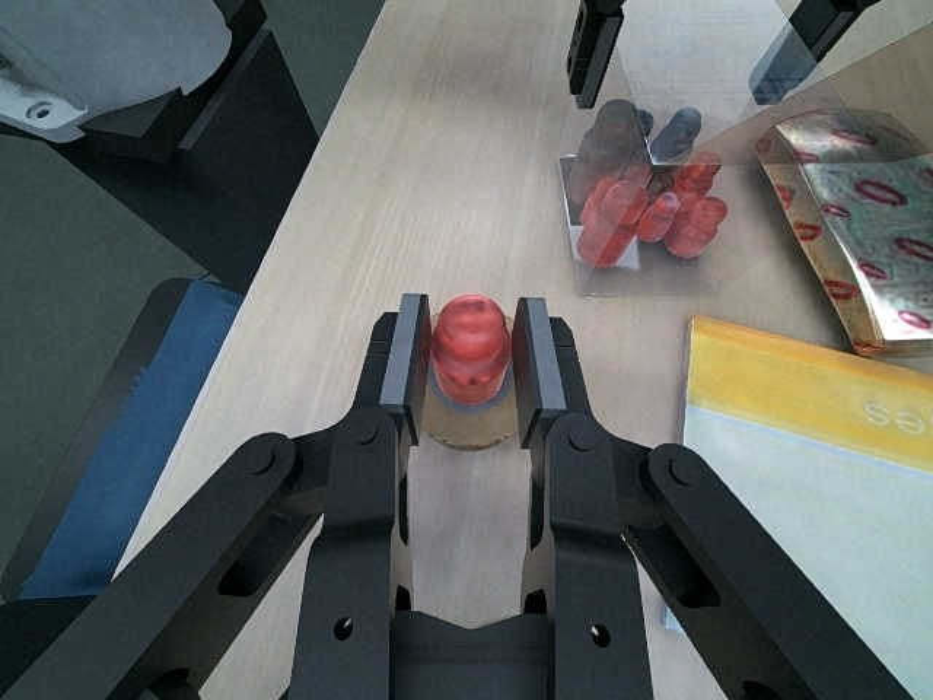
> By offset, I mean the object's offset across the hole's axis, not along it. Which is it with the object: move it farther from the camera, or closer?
Move it farther from the camera, 1.7 mm.
